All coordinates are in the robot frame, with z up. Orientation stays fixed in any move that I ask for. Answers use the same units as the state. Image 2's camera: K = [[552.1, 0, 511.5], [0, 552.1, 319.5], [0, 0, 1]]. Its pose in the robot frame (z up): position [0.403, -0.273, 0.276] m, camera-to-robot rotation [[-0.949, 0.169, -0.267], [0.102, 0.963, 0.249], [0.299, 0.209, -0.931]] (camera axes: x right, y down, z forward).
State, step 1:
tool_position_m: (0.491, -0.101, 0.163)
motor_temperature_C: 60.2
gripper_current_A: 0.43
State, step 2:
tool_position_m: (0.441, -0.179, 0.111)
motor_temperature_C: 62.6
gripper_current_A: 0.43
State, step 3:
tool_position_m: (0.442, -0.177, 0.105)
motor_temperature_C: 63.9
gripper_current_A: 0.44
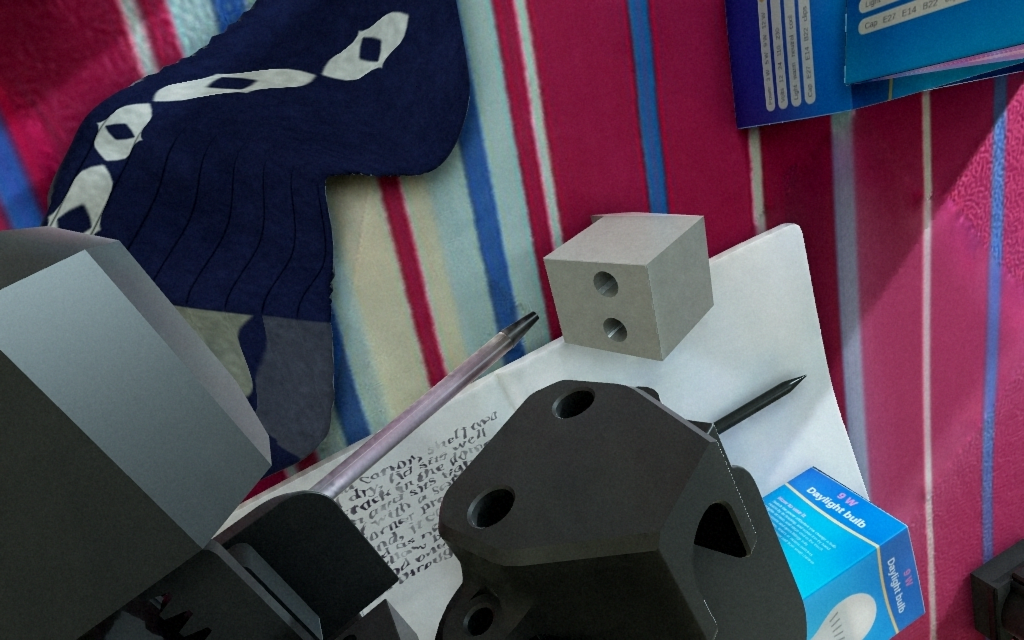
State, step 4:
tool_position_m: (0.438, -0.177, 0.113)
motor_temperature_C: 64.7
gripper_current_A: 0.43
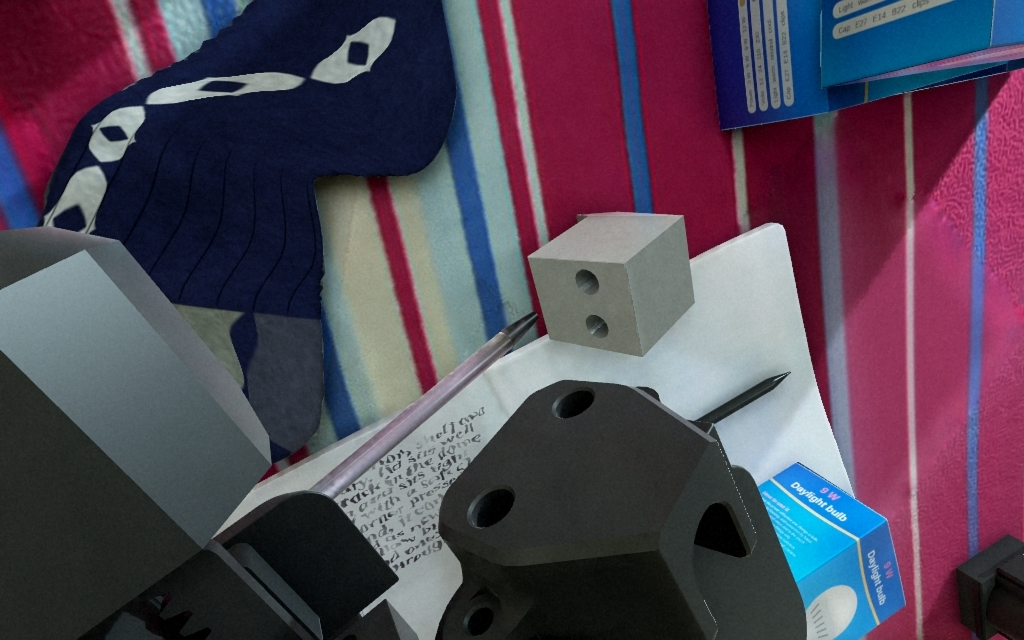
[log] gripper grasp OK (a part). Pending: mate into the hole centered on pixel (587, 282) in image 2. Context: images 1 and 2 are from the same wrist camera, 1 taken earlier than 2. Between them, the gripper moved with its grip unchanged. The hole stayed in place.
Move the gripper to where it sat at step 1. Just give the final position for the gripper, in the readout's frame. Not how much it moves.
(0.491, -0.101, 0.163)
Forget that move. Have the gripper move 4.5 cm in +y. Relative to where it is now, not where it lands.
(0.000, 0.045, 0.000)
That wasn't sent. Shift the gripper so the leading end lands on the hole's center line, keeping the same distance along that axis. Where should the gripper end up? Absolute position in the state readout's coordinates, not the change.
(0.436, -0.178, 0.118)
